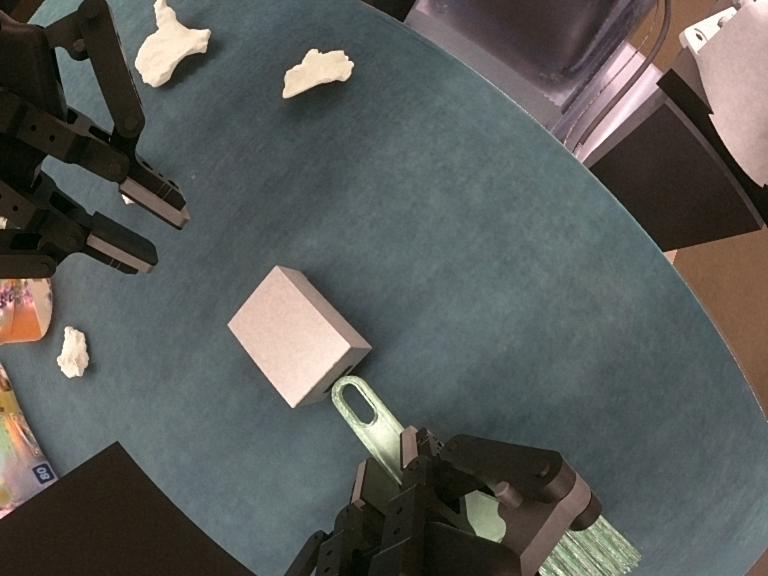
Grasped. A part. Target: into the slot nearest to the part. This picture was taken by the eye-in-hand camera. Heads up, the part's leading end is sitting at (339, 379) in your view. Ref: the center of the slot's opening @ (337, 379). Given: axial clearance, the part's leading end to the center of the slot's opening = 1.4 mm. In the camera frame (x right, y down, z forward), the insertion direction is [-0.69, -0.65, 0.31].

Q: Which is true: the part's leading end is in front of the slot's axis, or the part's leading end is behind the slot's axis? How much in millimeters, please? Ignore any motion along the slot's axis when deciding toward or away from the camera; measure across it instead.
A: Unclear from this view: somewhere between 7 mm in front and 5 mm behind. A closer look or another angle would help.
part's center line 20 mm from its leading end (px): (361, 408)

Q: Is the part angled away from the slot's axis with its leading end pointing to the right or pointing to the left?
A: right

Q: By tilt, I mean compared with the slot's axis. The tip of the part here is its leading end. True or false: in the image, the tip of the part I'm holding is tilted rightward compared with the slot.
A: True
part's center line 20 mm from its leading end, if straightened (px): (364, 406)
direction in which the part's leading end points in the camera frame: [-0.62, -0.71, 0.34]
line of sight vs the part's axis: 77 degrees
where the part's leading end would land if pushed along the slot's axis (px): (337, 378)
